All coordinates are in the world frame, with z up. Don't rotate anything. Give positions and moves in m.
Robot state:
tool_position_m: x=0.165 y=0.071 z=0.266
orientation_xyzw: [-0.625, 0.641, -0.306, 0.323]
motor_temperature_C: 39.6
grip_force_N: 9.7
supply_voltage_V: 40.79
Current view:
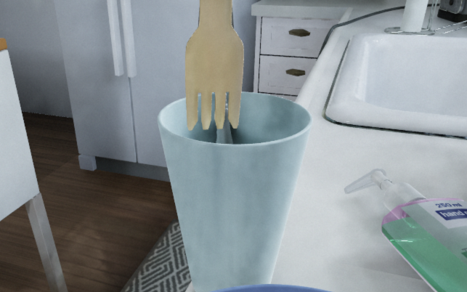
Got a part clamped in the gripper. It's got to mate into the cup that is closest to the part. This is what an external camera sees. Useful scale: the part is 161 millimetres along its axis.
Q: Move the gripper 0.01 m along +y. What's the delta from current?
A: x=0.000 y=0.010 z=0.000
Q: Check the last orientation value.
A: [-0.625, 0.641, -0.306, 0.323]
